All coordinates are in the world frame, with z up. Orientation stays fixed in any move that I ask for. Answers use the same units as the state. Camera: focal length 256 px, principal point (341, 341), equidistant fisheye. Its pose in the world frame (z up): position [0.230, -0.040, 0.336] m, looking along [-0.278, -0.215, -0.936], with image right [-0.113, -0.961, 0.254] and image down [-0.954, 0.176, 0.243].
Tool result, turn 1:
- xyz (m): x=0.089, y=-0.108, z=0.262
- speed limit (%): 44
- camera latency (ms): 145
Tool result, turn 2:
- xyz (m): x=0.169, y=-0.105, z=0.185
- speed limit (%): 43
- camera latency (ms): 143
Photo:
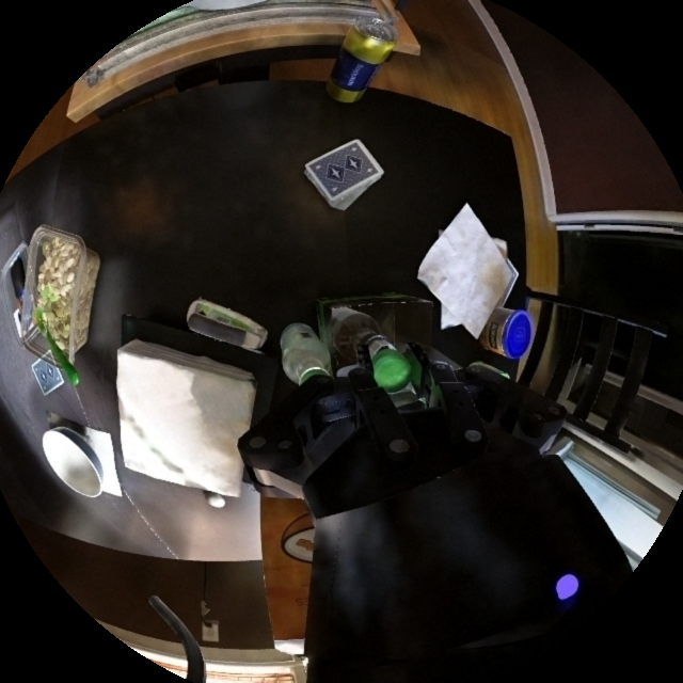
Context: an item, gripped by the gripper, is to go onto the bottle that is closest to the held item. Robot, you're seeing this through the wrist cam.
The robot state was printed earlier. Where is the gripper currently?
x=0.169, y=-0.105, z=0.185
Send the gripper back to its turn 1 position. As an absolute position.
x=0.089, y=-0.108, z=0.262
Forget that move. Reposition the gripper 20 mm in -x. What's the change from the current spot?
x=-0.020, y=0.000, z=0.000
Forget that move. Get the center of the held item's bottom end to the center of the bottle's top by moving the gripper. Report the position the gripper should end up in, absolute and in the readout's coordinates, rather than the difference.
x=0.166, y=-0.115, z=0.158
